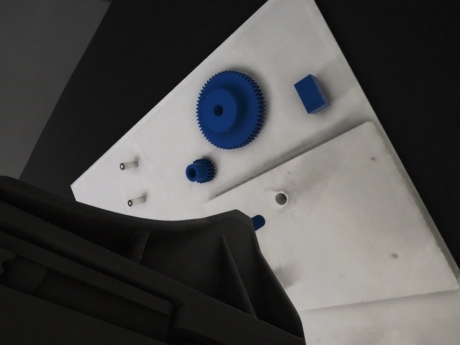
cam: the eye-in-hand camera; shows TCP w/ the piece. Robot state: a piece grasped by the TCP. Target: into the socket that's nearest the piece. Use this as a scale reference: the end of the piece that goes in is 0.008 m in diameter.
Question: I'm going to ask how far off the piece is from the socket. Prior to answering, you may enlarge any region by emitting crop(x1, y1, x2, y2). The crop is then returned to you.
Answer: crop(220, 160, 320, 260)
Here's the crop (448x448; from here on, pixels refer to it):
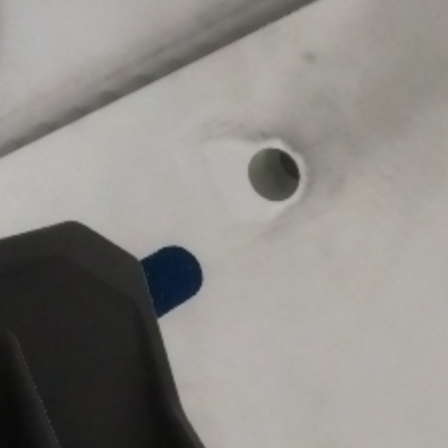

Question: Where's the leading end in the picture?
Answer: [178, 271]

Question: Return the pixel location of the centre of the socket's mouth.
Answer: [273, 174]

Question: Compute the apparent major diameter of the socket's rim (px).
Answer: 55

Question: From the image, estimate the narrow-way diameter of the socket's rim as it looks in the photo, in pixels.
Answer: 48

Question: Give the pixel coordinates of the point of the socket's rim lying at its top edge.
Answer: [274, 148]

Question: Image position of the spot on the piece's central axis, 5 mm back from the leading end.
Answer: [161, 281]

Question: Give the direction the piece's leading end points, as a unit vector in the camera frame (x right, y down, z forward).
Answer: [0.57, -0.14, 0.81]

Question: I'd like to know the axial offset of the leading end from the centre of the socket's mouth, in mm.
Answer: 31.9

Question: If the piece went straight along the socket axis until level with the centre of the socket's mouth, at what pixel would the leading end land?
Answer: [265, 214]

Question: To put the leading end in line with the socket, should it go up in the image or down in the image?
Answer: up
